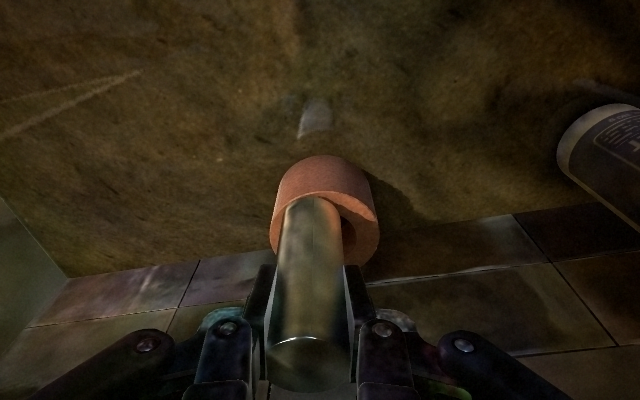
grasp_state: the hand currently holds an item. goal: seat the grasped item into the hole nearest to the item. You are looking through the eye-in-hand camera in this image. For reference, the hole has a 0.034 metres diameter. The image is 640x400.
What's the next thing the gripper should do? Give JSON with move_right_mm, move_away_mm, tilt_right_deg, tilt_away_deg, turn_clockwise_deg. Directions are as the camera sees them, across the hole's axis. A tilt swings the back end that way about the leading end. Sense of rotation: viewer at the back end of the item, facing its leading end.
{"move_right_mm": 6.9, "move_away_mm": 13.1, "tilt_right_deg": 0, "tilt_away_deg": 1, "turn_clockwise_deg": 0}
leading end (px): [311, 220]
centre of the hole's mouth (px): [324, 238]
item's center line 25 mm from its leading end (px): [310, 253]
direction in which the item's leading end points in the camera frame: [0.00, -0.53, 0.85]
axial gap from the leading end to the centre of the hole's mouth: 0.0020 m
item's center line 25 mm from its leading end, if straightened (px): [309, 254]
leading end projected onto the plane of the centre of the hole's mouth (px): [311, 218]
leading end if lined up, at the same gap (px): [324, 241]
